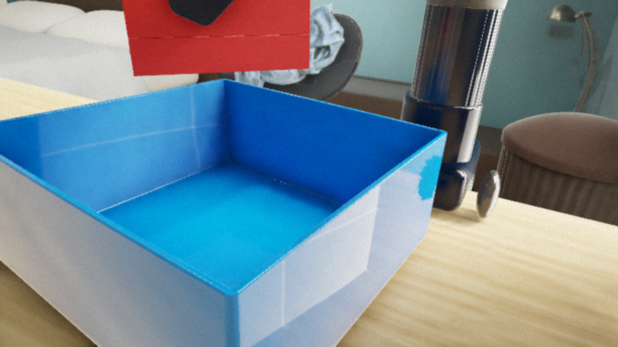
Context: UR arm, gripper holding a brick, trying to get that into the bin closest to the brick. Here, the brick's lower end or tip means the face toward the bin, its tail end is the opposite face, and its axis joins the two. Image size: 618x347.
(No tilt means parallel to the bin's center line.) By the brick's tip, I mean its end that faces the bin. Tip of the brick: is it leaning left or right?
Right.
